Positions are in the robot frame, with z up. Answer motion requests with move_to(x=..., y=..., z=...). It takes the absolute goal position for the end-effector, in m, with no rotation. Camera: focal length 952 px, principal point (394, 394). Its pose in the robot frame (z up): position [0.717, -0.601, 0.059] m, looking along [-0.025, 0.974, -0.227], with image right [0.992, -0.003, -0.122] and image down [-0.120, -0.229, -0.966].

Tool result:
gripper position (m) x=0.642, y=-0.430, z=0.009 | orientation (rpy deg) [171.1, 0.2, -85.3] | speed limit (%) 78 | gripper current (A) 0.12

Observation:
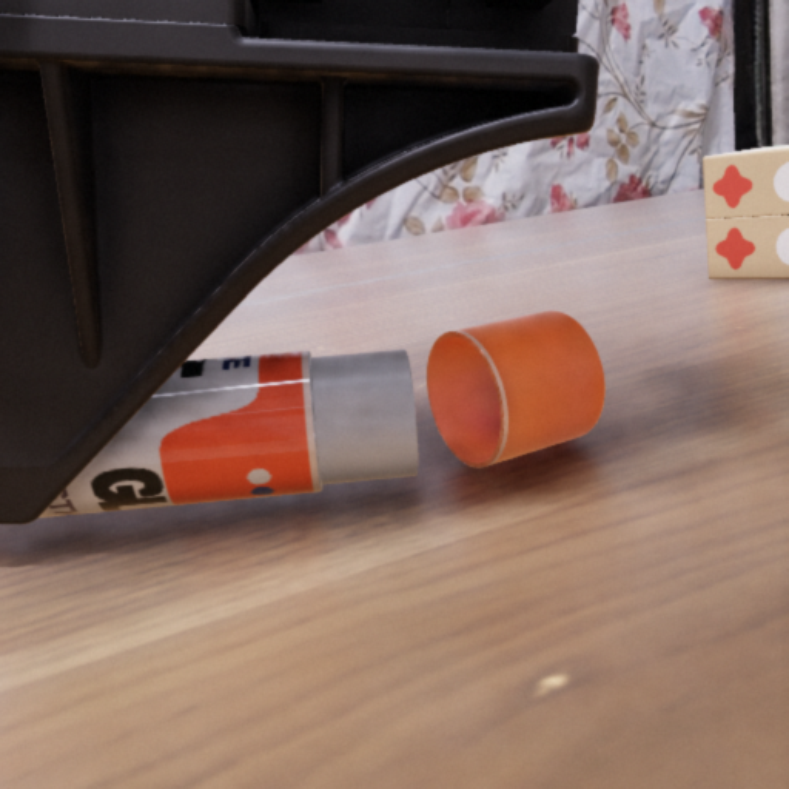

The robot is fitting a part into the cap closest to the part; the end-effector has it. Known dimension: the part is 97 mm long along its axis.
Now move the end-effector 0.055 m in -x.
move_to(x=0.587, y=-0.430, z=0.009)
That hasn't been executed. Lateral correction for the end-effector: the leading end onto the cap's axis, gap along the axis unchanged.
move_to(x=0.642, y=-0.430, z=0.009)
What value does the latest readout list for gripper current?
0.12 A
